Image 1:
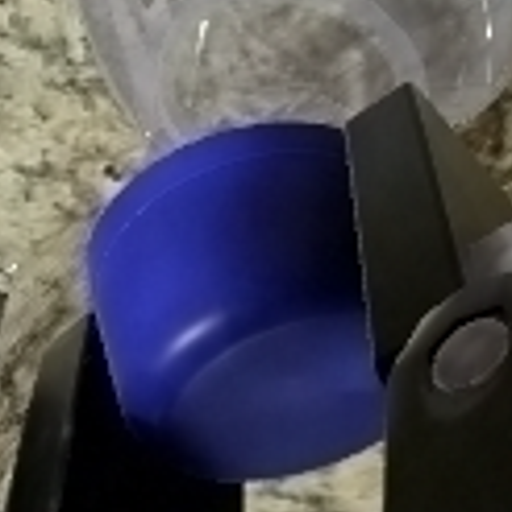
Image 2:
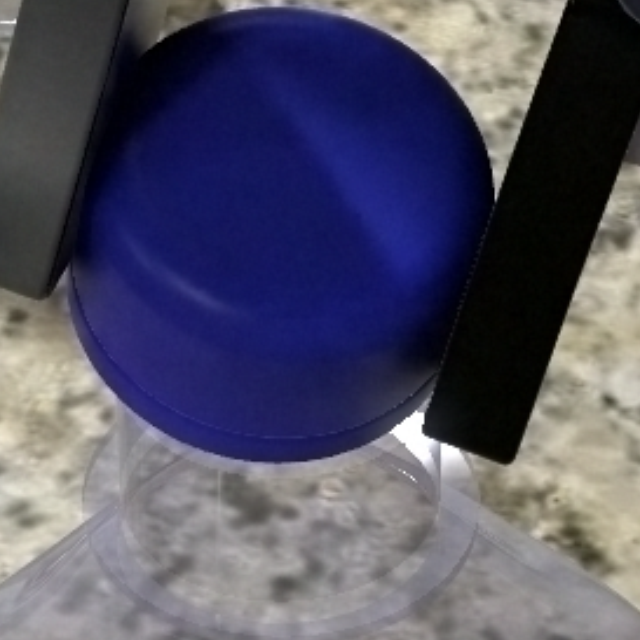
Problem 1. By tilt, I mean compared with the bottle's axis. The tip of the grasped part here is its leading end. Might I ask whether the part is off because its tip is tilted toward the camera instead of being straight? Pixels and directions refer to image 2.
No
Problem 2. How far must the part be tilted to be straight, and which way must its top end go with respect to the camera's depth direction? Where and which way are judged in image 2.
17.8 degrees, top end away from the camera
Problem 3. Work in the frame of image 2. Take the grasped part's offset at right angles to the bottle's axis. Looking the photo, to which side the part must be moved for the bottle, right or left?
Right
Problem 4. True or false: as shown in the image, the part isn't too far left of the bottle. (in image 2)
False
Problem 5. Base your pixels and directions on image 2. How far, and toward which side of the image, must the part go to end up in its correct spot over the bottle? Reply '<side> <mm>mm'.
right 1mm
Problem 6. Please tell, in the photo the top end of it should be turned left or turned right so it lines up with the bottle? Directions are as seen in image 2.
left
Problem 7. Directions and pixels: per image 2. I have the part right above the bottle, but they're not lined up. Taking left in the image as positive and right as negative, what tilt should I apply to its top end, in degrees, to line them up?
7.9°
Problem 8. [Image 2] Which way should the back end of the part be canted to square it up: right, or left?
It should be canted left.
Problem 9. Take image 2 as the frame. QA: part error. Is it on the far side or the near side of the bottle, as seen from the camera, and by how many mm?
Far side, 1 mm
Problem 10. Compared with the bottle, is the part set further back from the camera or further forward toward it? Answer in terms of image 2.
Further back
